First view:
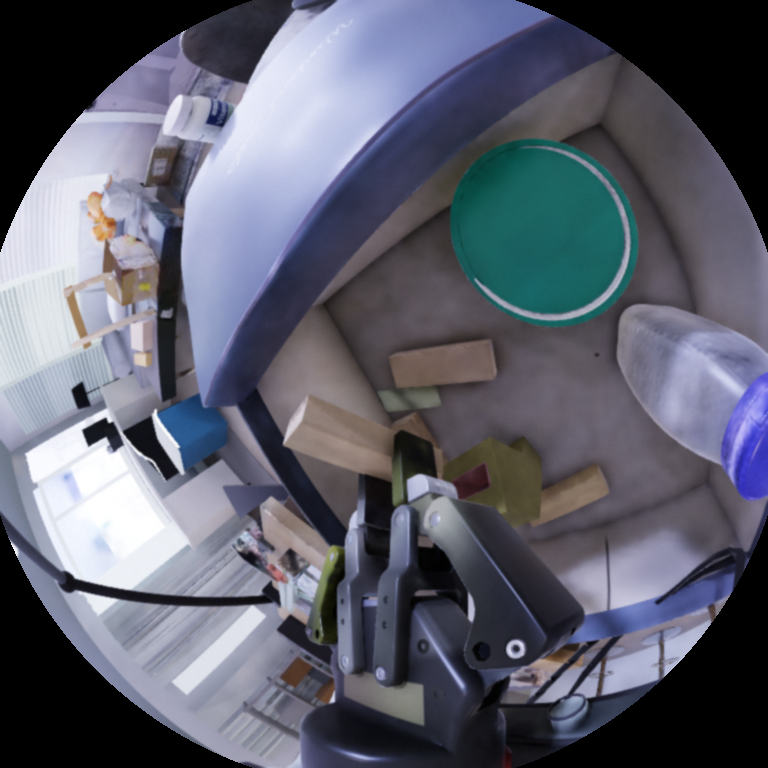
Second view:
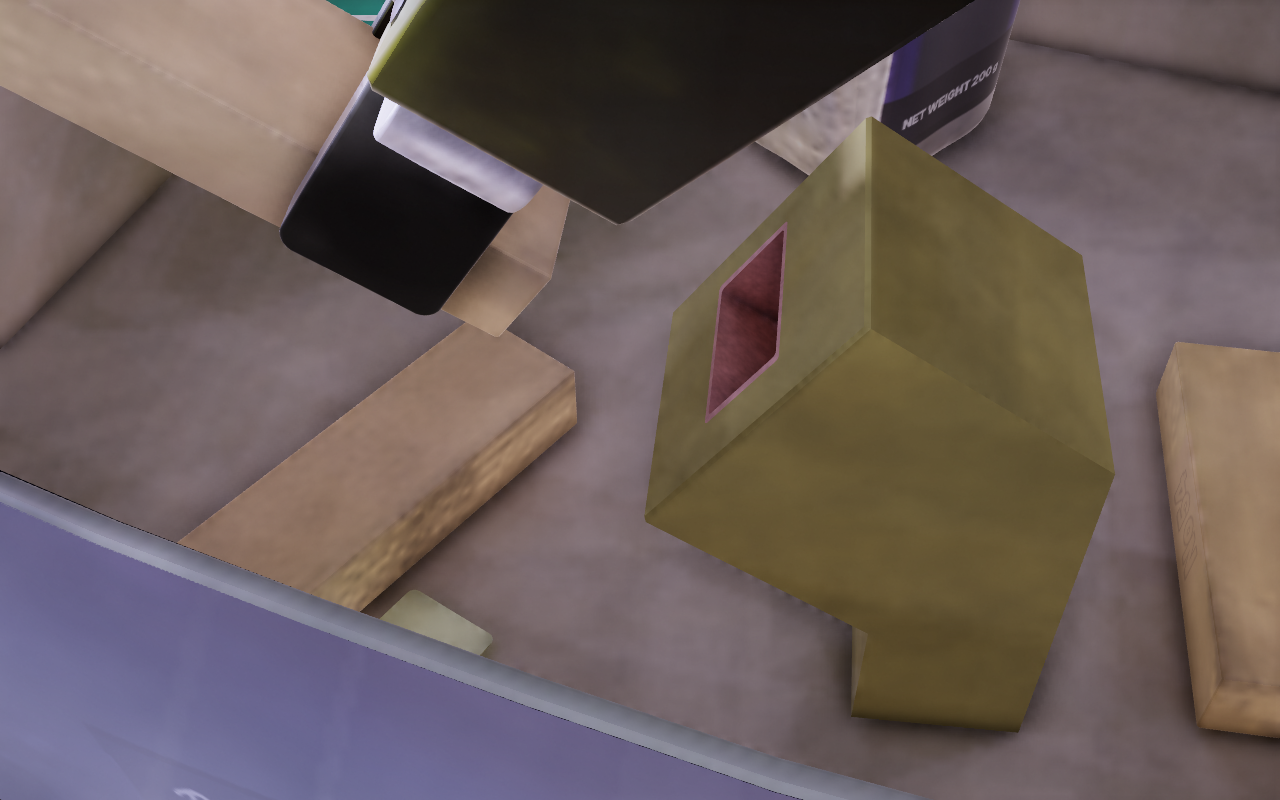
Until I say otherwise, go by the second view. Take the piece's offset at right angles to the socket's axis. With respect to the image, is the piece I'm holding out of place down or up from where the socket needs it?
down
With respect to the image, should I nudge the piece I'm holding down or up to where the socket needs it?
up
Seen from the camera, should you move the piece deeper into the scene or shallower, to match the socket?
Deeper
